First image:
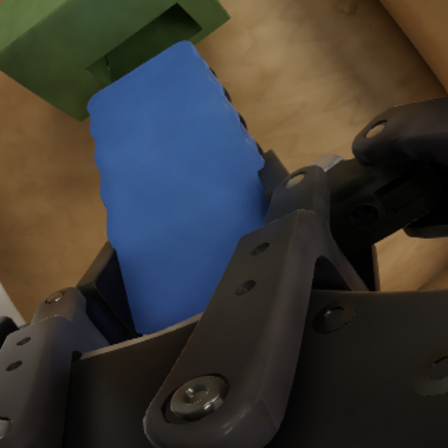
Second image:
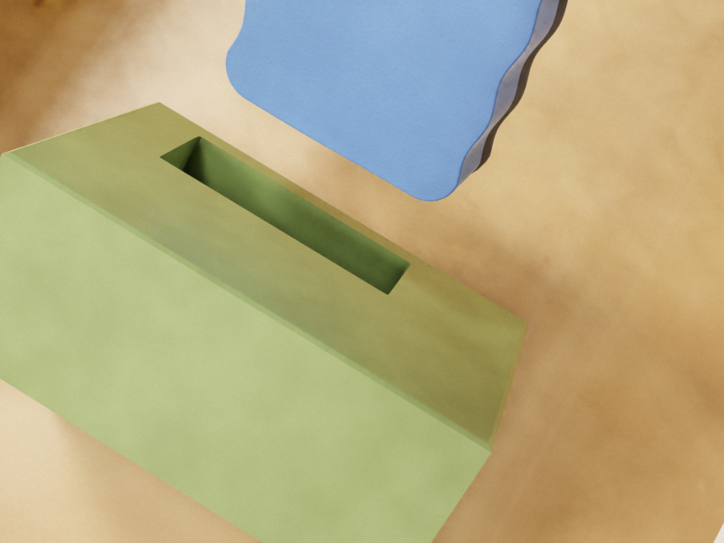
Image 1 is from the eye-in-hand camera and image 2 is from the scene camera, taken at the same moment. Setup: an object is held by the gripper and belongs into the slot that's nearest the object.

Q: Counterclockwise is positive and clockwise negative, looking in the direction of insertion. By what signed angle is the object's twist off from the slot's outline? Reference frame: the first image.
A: -6°
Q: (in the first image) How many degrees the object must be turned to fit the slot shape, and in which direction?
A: 6° counterclockwise
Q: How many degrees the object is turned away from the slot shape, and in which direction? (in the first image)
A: 6° clockwise
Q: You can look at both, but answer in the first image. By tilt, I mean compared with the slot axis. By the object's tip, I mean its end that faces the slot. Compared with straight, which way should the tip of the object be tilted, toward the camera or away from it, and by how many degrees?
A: Toward the camera, 10°
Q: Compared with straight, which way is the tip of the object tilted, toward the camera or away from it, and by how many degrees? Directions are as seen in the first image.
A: Away from the camera, 10°
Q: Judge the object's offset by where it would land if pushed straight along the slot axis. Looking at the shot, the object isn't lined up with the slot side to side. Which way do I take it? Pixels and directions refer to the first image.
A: Right
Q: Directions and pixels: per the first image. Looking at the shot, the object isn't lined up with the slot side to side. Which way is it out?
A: Left
